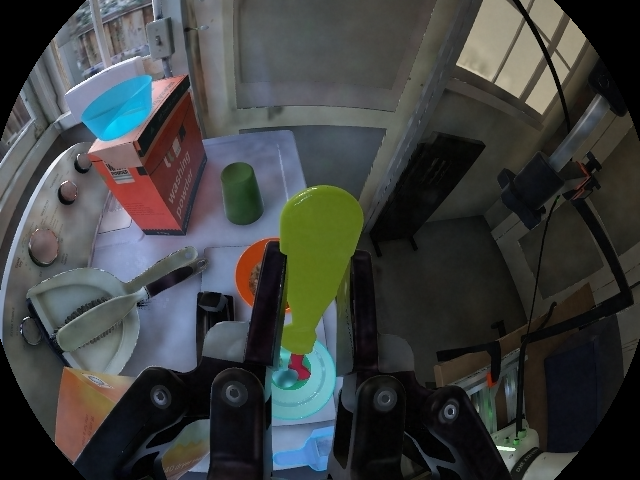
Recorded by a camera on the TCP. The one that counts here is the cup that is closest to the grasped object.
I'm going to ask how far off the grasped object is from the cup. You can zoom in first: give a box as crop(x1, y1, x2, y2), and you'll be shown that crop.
crop(210, 250, 400, 440)
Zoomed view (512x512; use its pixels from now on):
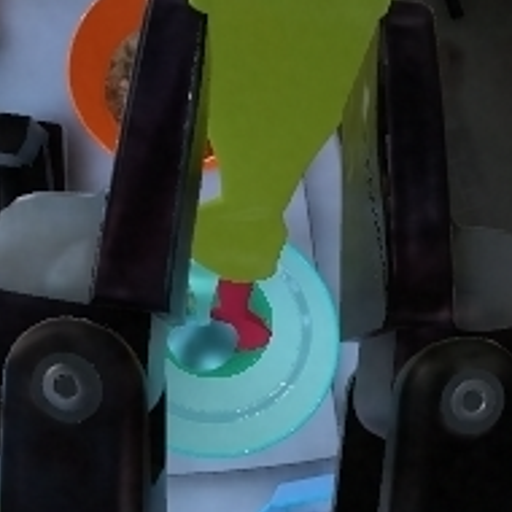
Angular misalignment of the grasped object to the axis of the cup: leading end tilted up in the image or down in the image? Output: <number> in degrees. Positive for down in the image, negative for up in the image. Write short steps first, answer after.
Leading end at x=241, y=281
50 mm back along its center line: x=251, y=243
If it were straight, that would be at x=250, y=277
The difference has a component of 34.3 px up in the image
At about 3.83 px/mm, that's 34.3 / 3.83 = 9.0 mm
Its tail end leans asin(9.0 / 50) = 10° that way, so its leading end points down in the image
=> +10
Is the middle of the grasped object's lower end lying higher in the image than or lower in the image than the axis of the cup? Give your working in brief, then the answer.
Leading end at x=241, y=281, cup at x=212, y=339
Gap along the axis ≈ 6.0 mm
Pushed straight in, it lands at x=240, y=282
Its miss has a component of 58.7 px up in the image
Scale that way ≈ 2.86 px/mm
Offset = 58.7 / 2.86 = 20.5 mm
=> higher
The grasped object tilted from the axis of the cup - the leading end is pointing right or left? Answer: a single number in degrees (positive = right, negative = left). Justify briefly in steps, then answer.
Leading end at x=241, y=281
50 mm back along its center line: x=251, y=243
If it were straight, that would be at x=250, y=277
The difference has a component of 0.6 px right
At about 3.96 px/mm, that's 0.6 / 3.96 = 0.2 mm
Its tail end leans asin(0.2 / 50) = 0° that way
=> 0
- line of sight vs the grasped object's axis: 12°
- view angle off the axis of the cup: 4°
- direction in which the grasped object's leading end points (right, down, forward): [-0.13, 0.64, 0.76]
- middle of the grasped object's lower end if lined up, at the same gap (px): x=212, y=341
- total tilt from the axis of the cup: 10°
